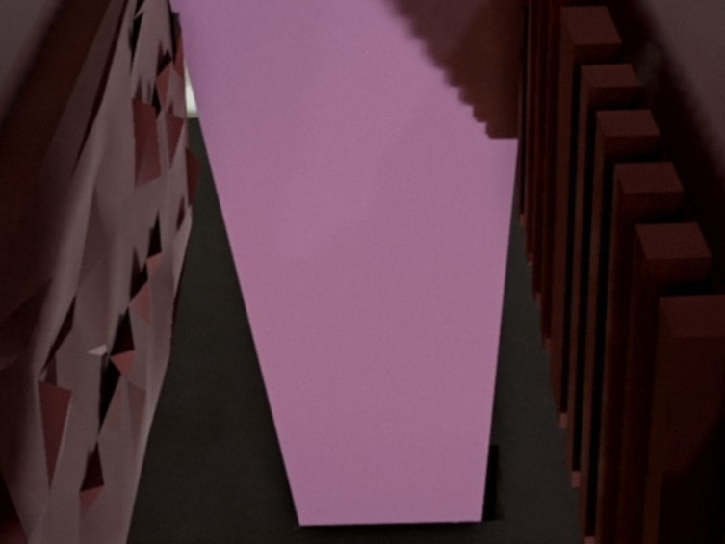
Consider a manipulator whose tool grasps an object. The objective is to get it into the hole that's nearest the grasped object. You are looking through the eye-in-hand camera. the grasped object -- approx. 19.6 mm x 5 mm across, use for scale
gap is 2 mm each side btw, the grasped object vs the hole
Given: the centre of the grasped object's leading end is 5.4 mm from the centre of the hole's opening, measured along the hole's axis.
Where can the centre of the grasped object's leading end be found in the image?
[390, 500]
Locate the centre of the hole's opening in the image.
[398, 486]
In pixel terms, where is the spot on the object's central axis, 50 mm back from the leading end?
[375, 295]
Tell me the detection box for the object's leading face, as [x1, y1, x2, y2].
[300, 475, 481, 525]
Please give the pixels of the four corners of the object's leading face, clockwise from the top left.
[301, 479], [479, 475], [481, 520], [300, 525]
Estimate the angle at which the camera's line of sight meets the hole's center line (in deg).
24 degrees
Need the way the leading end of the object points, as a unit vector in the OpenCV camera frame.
[0.01, 0.57, 0.82]
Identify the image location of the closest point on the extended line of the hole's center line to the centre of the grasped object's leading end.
[397, 465]
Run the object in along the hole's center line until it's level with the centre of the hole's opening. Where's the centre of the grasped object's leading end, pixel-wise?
[391, 519]
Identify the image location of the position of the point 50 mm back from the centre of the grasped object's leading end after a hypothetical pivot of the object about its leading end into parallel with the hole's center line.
[372, 245]
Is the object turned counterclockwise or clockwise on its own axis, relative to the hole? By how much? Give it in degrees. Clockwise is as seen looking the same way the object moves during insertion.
Clockwise, 1 degree
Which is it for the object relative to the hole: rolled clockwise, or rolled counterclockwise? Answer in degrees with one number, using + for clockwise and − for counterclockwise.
1
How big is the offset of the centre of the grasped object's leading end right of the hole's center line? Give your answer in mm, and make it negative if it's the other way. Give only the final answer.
-1.0
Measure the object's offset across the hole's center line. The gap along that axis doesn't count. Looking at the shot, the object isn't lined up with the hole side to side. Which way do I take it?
Right
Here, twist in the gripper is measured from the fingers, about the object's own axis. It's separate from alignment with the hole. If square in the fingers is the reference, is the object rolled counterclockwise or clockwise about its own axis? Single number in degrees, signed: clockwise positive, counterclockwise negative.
1
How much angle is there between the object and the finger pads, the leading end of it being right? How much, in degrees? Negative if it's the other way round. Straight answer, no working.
1
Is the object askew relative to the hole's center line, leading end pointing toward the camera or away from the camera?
Away
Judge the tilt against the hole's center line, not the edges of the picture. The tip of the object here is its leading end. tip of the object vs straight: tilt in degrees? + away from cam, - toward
+5°
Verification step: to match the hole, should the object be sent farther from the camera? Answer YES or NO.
YES
